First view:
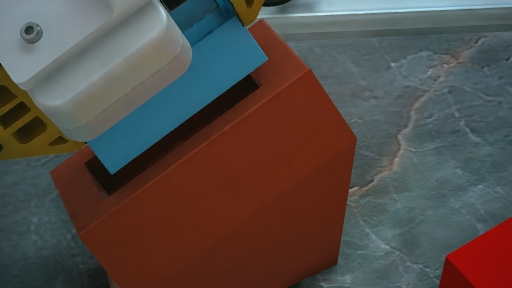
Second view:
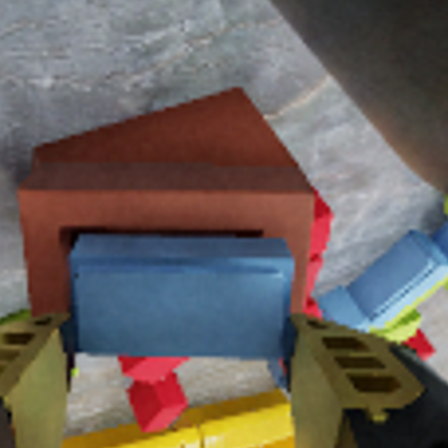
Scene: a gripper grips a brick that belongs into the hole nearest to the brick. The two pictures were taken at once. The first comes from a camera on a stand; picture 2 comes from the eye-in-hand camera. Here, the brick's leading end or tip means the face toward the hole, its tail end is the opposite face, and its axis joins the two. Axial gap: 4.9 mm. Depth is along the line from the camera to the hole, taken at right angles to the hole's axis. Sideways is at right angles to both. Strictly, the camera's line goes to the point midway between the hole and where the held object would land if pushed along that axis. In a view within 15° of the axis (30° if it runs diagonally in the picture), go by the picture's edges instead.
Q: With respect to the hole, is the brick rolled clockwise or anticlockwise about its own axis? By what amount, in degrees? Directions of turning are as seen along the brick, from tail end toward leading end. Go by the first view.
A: 0.1° anticlockwise

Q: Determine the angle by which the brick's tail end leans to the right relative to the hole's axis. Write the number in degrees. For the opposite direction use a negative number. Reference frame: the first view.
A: -0.5

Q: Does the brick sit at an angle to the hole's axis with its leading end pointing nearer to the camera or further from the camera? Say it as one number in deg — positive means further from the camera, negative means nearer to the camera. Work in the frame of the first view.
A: -4.2

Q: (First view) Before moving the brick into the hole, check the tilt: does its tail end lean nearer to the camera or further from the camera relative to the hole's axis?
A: Further
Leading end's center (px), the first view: (180,103)
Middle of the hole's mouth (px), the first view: (171,125)
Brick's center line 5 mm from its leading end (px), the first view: (172,92)
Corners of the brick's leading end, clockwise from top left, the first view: (96,145), (245,35), (268,59), (111,175)
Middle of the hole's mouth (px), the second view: (160,274)
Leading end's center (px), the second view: (181,283)
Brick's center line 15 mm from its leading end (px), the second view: (179,302)
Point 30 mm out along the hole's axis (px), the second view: (155,320)
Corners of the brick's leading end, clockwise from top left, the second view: (80,234), (284,237), (278,330), (85,326)
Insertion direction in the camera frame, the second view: [0.05, -0.42, 0.91]
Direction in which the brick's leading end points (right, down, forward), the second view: [0.06, -0.35, 0.94]
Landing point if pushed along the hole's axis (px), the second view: (181,276)
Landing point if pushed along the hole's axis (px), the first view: (188,114)
